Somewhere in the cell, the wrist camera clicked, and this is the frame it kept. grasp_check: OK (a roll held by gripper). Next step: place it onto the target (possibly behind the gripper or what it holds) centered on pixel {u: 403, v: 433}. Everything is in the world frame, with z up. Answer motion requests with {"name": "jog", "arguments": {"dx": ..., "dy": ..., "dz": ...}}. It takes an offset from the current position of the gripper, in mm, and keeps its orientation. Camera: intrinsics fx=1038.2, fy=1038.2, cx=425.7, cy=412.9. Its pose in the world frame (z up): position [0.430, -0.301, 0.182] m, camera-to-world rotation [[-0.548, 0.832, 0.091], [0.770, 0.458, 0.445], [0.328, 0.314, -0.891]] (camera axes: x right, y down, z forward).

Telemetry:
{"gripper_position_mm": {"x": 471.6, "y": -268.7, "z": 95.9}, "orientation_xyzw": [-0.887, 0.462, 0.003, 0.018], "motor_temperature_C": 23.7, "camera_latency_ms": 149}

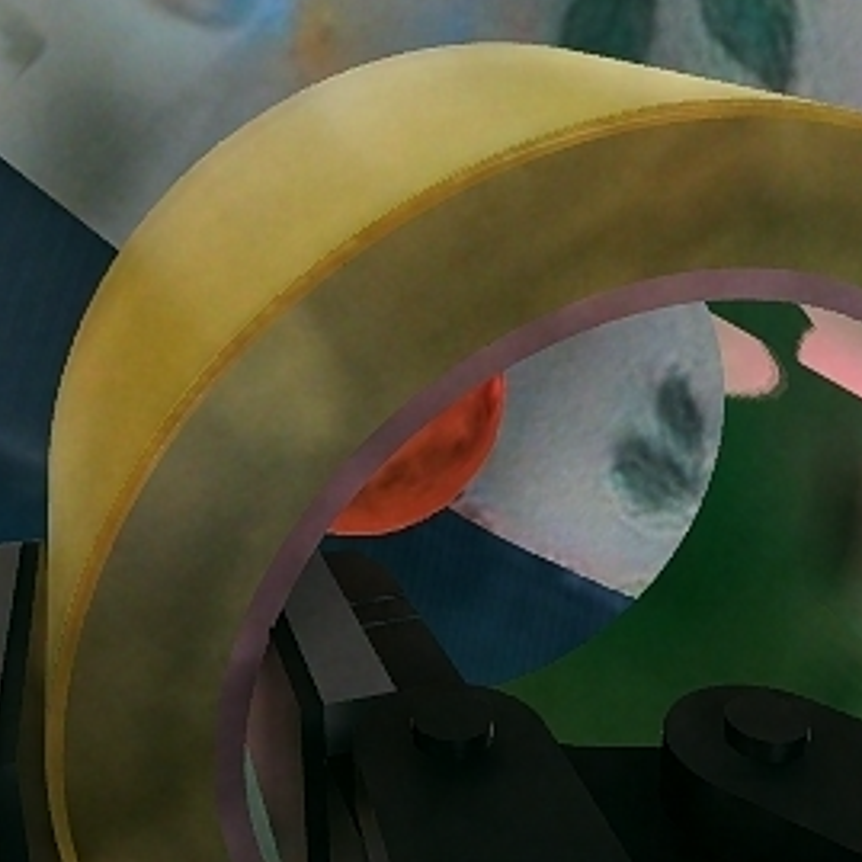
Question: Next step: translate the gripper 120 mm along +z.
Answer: {"name": "jog", "arguments": {"dx": 0.0, "dy": 0.0, "dz": 120.0}}

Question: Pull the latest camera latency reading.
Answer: 149 ms

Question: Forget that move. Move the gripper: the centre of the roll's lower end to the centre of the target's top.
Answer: {"name": "jog", "arguments": {"dx": 3.6, "dy": -1.6, "dz": -19.2}}
